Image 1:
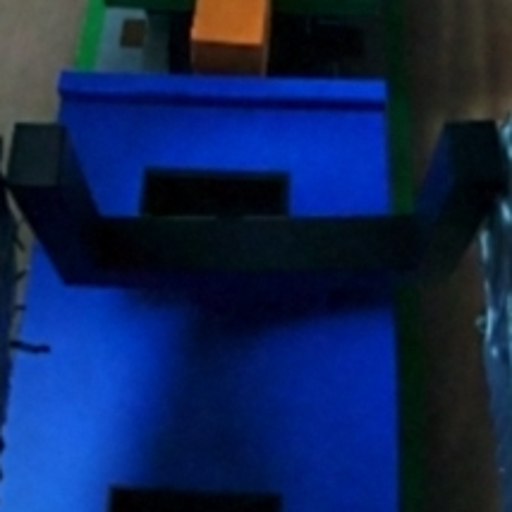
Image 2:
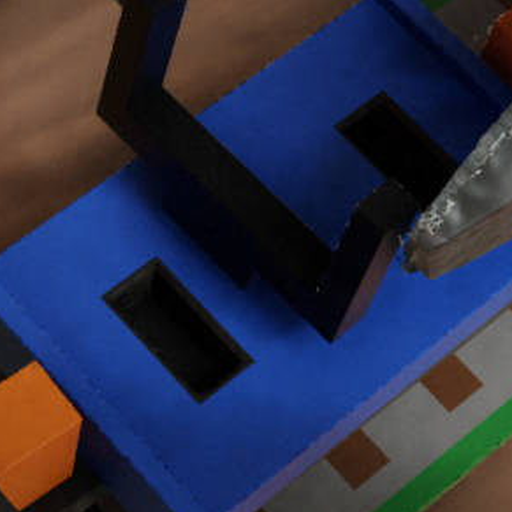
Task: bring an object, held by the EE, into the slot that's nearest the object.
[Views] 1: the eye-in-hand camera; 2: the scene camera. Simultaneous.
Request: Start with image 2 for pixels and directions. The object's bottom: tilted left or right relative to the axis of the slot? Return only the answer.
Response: Left
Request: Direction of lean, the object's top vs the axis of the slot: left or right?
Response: Right
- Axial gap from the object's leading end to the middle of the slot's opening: 1.7 mm
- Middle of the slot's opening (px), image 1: (214, 201)
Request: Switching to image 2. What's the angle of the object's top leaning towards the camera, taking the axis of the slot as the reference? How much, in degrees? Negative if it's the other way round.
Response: -3
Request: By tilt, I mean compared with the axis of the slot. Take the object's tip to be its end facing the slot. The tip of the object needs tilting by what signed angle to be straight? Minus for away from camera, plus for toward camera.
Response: -3°
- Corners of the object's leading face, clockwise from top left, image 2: (159, 213), (191, 190), (273, 270), (242, 295)
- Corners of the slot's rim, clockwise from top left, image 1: (149, 172), (283, 177), (282, 231), (143, 225)
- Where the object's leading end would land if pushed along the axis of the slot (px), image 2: (215, 247)
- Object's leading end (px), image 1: (256, 283)
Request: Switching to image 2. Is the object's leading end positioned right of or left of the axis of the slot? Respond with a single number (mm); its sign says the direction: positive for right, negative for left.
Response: +2.6
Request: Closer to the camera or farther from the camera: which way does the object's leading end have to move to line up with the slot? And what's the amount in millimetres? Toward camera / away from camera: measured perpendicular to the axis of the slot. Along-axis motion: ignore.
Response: Closer, 16.1 mm
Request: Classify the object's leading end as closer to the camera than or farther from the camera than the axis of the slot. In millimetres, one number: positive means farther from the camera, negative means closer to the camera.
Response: +16.1
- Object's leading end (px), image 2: (216, 242)
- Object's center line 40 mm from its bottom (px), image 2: (267, 105)
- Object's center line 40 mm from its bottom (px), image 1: (255, 167)
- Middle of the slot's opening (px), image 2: (177, 329)
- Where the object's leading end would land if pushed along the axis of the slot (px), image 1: (256, 288)
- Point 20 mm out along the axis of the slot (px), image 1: (210, 135)
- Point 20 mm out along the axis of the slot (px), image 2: (192, 271)
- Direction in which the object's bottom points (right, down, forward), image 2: [-0.20, 0.55, 0.81]
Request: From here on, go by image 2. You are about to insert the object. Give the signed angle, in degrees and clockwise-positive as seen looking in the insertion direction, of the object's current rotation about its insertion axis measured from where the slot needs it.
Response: -2°
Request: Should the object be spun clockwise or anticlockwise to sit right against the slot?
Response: clockwise
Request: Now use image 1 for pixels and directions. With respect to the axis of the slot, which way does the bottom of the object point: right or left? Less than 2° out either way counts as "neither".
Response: neither
